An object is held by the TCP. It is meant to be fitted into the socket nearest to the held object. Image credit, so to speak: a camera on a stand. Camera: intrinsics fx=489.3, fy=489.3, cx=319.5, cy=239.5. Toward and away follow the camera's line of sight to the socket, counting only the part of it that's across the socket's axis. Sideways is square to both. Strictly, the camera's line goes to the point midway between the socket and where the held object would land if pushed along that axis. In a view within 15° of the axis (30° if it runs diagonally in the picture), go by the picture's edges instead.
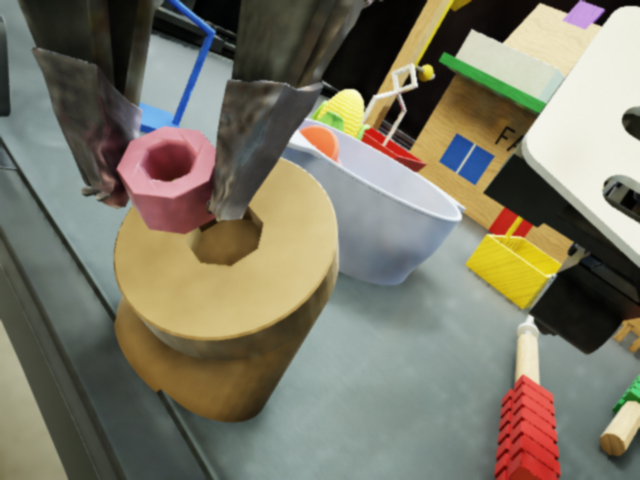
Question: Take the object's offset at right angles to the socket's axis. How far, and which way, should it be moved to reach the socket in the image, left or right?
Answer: 7 mm right

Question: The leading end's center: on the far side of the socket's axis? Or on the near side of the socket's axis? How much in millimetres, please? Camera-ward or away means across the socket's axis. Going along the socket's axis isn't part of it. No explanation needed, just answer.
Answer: 4 mm to the near side

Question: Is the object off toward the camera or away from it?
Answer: toward

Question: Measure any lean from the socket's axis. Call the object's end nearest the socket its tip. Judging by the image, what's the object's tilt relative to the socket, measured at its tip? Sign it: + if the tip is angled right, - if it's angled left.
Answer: -5°

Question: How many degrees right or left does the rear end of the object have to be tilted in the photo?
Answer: 5° left.
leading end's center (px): (180, 198)
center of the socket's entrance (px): (225, 232)
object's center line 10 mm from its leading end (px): (171, 169)
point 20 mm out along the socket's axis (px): (206, 188)
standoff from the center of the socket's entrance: 24 mm
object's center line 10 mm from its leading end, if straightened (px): (167, 169)
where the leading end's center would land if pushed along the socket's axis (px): (207, 252)
